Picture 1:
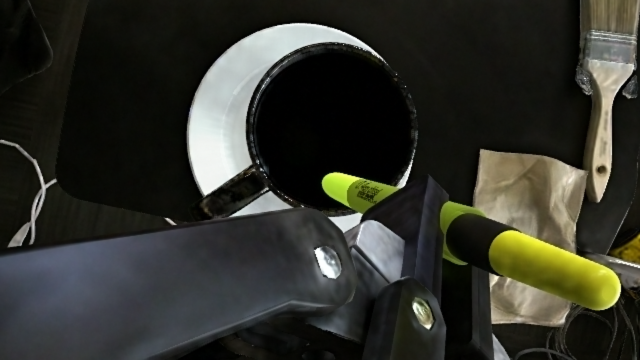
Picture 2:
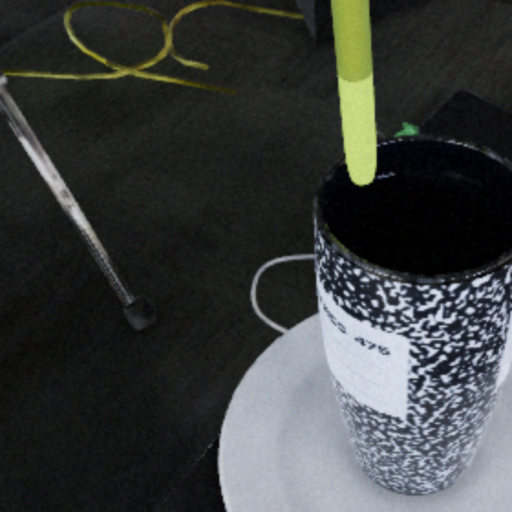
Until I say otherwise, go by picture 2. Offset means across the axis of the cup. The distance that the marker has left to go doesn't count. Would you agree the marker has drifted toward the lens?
No

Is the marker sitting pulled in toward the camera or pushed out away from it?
Pushed out away from the camera, 8.2 mm.

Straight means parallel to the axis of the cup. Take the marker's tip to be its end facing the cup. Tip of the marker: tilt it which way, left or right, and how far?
3° to the left

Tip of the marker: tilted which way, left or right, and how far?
3° to the right

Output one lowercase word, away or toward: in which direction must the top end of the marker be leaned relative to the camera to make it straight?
away

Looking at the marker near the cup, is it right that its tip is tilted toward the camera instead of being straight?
No

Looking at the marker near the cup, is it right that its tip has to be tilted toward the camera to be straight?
Yes

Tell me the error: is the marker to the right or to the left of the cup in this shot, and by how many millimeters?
To the left, 24.5 millimeters

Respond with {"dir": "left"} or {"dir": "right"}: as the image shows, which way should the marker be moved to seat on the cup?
{"dir": "right"}
